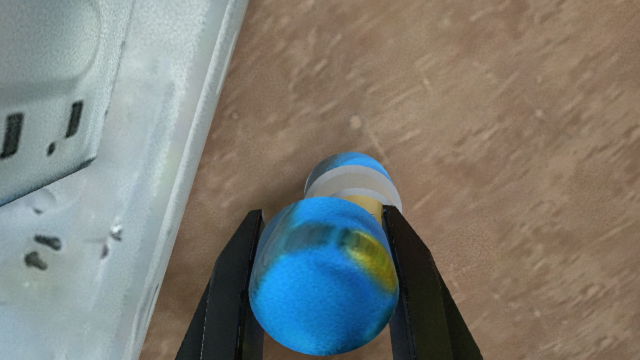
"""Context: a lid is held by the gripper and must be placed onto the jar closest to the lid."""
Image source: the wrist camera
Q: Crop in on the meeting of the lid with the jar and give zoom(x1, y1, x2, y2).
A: zoom(190, 90, 460, 360)
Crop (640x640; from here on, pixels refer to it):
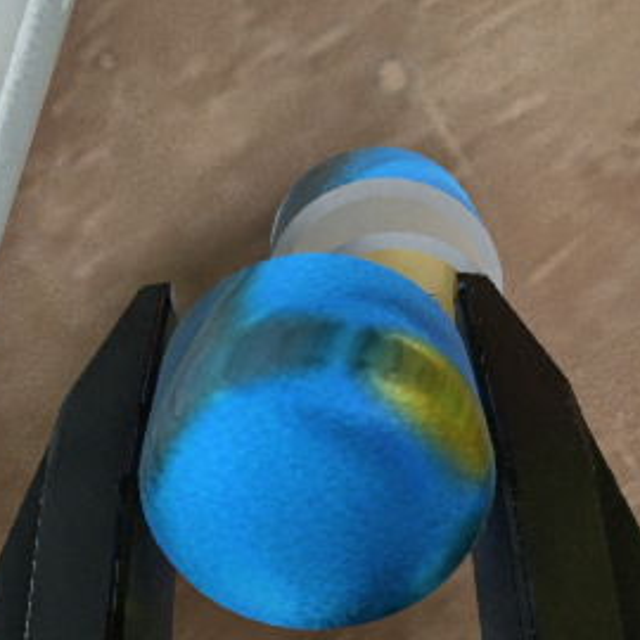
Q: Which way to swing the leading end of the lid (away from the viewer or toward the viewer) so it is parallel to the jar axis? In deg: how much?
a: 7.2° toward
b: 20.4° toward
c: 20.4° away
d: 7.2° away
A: d
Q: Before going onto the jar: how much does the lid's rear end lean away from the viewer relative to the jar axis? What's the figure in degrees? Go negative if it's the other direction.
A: 7.2
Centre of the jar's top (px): (393, 341)
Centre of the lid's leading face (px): (315, 389)
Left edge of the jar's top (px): (278, 352)
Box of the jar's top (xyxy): [280, 233, 505, 443]
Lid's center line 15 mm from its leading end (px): (317, 475)
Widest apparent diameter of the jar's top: 228 px
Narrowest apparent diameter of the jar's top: 209 px
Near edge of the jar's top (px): (383, 231)
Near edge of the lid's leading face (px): (299, 249)
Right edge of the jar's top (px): (508, 330)
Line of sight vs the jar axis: 22.7°
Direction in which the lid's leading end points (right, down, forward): [0.00, -0.38, 0.92]
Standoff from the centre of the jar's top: 11.7 mm
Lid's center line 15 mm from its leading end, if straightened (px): (316, 457)
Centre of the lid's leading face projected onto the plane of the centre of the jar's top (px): (315, 347)
